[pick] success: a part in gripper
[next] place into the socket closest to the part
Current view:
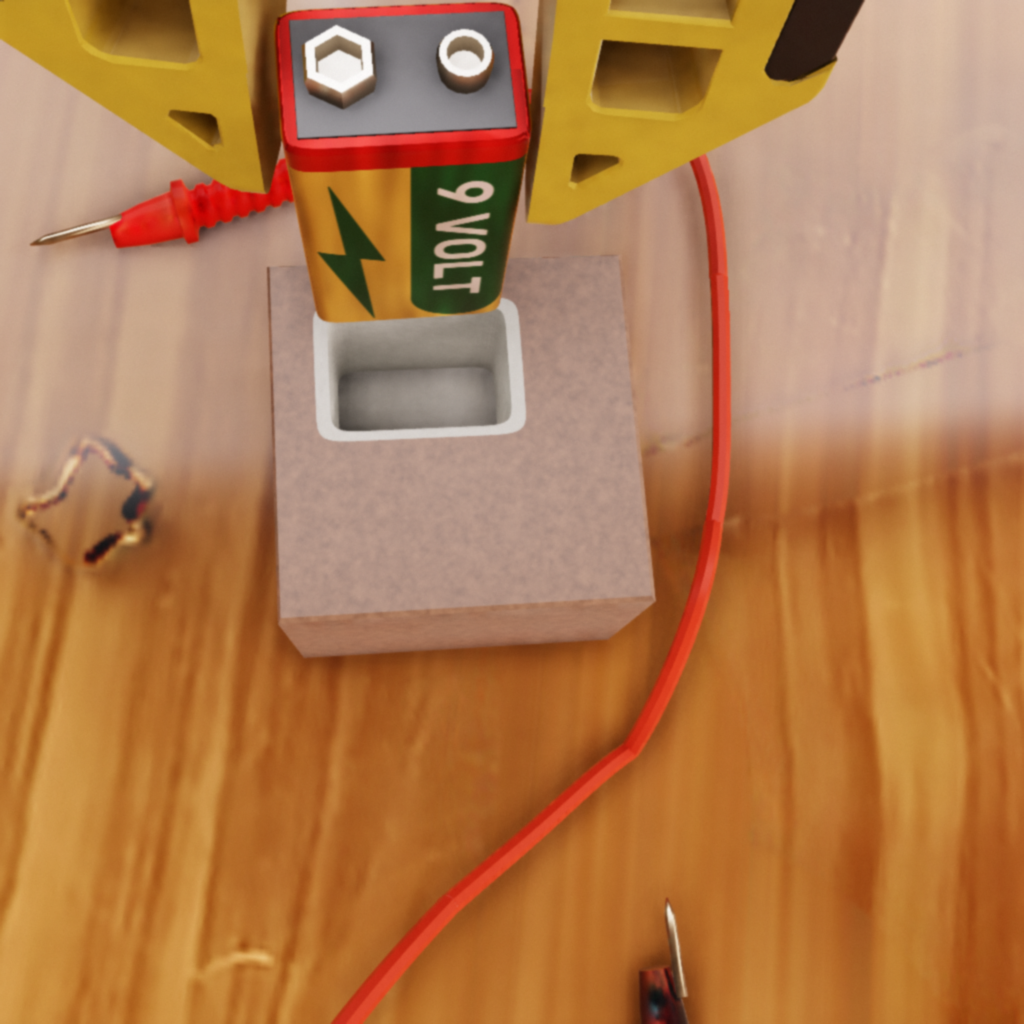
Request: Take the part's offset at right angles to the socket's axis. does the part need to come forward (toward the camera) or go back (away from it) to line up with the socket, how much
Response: forward, 2.8 mm
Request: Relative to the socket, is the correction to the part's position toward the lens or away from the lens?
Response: Toward the lens
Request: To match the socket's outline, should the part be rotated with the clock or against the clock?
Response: with
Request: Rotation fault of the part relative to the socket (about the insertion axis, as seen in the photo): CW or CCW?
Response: CCW
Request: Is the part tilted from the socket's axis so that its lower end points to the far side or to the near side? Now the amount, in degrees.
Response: 1° to the far side
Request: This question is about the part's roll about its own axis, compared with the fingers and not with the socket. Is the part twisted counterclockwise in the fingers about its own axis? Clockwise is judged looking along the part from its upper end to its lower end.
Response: yes
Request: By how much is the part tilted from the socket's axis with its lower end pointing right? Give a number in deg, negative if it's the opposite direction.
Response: 0
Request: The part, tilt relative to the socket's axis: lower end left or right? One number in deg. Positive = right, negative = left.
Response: 0
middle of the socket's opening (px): [419, 368]
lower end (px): [405, 264]
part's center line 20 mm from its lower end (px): [404, 194]
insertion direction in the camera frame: [-0.08, 0.22, 0.97]
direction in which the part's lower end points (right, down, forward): [-0.08, 0.21, 0.97]
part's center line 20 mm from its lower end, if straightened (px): [404, 192]
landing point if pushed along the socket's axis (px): [406, 351]
